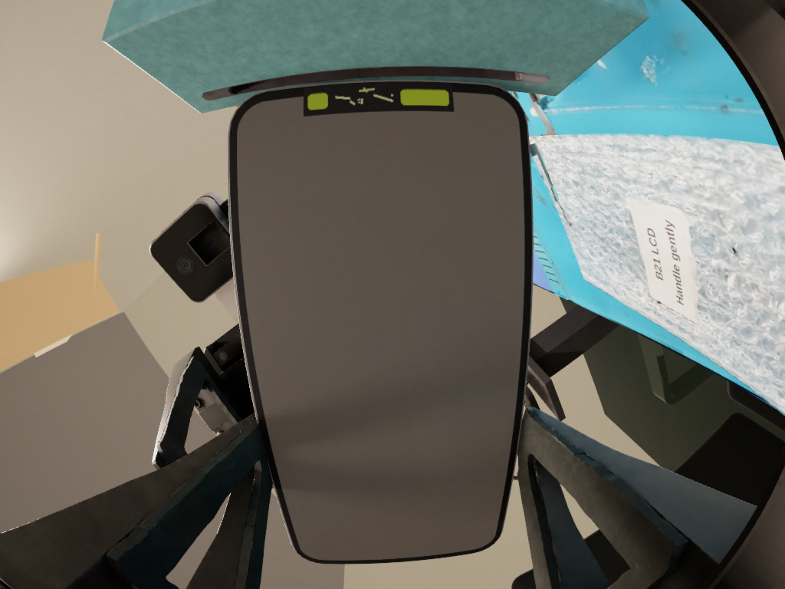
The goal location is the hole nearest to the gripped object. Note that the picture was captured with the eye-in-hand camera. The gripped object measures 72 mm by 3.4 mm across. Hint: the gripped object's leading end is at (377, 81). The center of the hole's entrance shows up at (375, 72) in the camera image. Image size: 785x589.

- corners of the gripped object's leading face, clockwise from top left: (245, 91), (507, 83), (502, 88), (250, 96)
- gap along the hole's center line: 2.6 mm
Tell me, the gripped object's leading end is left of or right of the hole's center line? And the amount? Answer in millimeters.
right, 0.3 mm
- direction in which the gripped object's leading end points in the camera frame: [-0.04, -0.98, -0.19]
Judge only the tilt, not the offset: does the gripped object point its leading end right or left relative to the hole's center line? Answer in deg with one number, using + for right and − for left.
1
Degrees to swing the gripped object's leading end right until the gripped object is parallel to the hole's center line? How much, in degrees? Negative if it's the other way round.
-1
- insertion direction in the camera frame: [-0.05, -0.99, -0.11]
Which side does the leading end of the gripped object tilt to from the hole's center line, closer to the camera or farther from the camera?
closer
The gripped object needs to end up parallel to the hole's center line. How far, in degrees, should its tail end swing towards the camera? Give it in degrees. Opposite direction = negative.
4
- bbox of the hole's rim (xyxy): [225, 73, 526, 95]
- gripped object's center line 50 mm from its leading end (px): (386, 292)
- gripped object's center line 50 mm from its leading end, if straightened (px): (389, 295)
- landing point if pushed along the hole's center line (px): (377, 72)
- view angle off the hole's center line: 60 degrees
